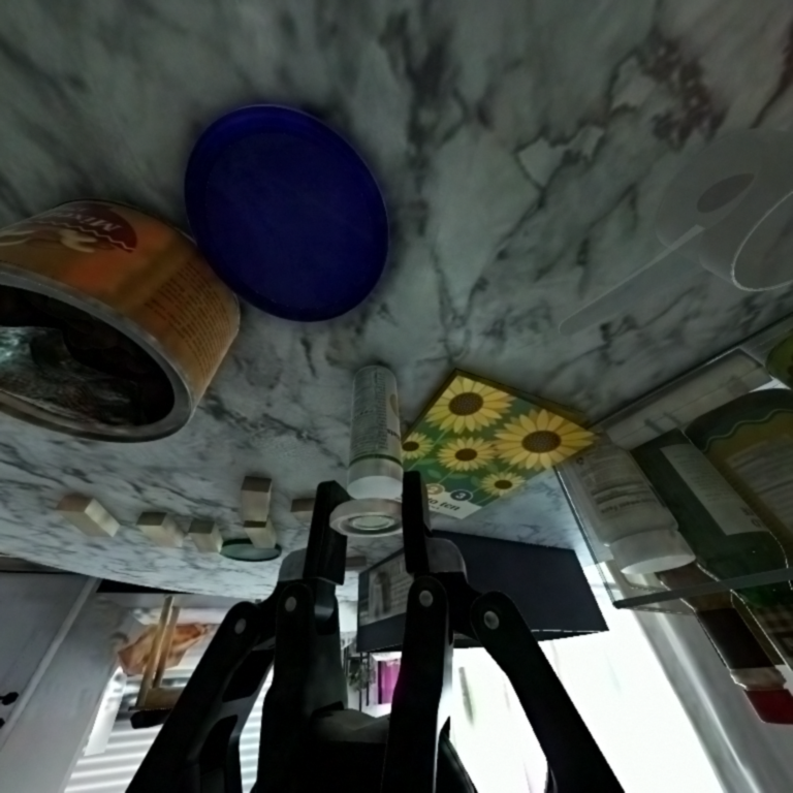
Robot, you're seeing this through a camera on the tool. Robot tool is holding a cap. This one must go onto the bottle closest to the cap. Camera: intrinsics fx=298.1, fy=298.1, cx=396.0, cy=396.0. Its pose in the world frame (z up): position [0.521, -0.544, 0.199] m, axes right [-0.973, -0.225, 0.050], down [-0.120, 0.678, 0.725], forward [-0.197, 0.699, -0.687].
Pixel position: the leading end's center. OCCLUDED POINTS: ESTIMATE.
(371, 511)
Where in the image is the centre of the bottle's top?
(375, 489)
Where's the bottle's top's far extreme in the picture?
(375, 502)
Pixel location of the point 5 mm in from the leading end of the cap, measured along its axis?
(371, 524)
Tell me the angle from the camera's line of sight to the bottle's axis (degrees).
64 degrees
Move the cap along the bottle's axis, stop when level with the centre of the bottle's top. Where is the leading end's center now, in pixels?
(371, 472)
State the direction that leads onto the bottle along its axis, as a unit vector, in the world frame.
[0.00, 0.00, -1.00]
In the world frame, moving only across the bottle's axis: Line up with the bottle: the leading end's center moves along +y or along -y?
+y
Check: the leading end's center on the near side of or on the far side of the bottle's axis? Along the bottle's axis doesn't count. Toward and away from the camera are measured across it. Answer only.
Near side
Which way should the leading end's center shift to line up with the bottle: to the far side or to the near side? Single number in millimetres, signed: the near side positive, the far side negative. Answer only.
-17.8
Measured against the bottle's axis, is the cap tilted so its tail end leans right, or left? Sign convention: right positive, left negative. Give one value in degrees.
0
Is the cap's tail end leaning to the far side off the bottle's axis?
Yes
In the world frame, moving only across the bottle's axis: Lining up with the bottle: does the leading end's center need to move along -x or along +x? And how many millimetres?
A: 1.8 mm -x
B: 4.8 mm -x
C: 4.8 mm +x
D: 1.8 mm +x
B
